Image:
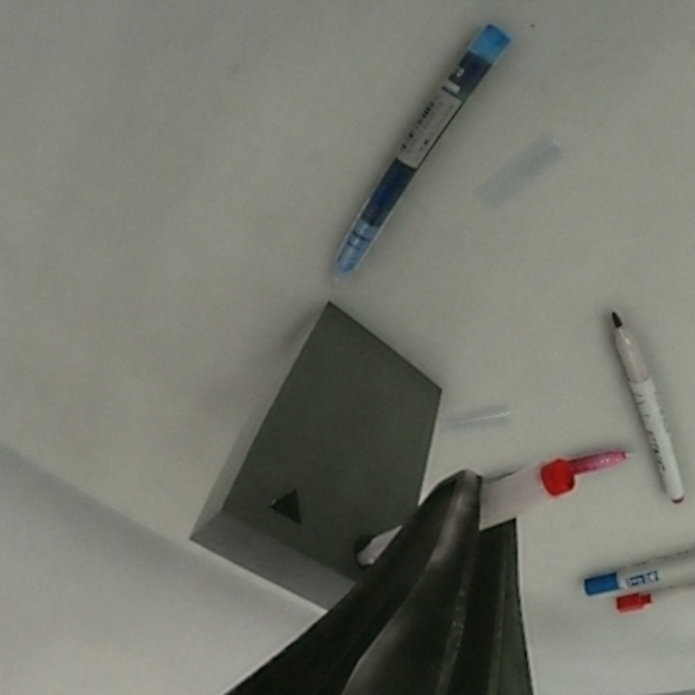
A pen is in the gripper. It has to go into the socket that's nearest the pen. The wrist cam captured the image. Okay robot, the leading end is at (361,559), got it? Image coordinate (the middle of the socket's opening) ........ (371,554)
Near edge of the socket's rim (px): (355,560)
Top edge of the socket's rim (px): (363,533)
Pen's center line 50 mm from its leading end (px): (461,517)
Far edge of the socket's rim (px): (386,548)
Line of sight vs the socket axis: 40°
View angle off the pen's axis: 35°
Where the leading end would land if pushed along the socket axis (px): (359,559)

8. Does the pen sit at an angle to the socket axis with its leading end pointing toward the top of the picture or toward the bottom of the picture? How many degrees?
Down, 1°

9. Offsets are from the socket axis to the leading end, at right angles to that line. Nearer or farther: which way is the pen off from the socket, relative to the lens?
Nearer

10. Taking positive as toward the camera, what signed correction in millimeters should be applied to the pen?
-5.9 mm

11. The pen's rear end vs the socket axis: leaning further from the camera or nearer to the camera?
Nearer

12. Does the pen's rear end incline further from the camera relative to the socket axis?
No
